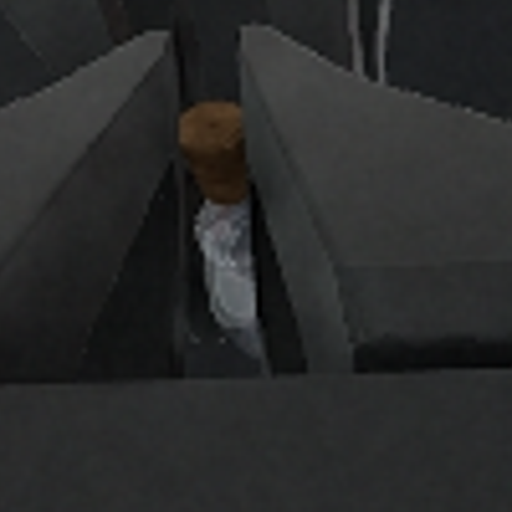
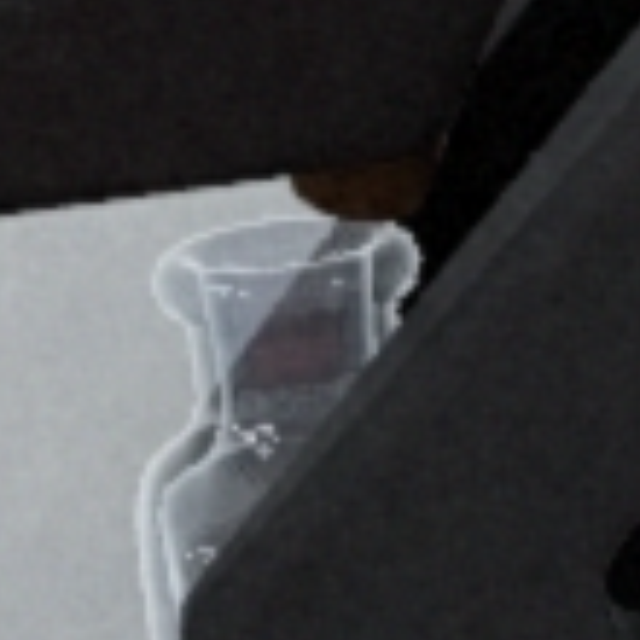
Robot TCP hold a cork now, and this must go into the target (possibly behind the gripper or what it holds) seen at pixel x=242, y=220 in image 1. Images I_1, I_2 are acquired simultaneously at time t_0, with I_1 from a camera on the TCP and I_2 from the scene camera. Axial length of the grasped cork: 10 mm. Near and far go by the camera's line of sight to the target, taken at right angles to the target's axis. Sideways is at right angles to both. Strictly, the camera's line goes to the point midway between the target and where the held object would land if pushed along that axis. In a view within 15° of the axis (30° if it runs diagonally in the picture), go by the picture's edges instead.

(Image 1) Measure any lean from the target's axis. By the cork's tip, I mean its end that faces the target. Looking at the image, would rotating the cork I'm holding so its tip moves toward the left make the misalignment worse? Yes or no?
Yes

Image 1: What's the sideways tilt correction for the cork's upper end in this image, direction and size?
Left, 11°

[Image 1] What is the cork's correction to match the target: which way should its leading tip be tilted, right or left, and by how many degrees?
Right, 11 degrees

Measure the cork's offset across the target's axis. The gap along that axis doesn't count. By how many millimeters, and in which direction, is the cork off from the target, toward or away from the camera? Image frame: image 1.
2.9 mm away from the camera

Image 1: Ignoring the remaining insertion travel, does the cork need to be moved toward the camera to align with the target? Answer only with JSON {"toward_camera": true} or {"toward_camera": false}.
{"toward_camera": true}

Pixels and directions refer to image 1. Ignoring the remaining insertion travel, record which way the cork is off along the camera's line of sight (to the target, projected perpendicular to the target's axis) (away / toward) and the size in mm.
Away, 2.9 mm

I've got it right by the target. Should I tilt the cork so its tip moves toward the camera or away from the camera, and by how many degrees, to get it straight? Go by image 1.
Tip away from the camera, 10°
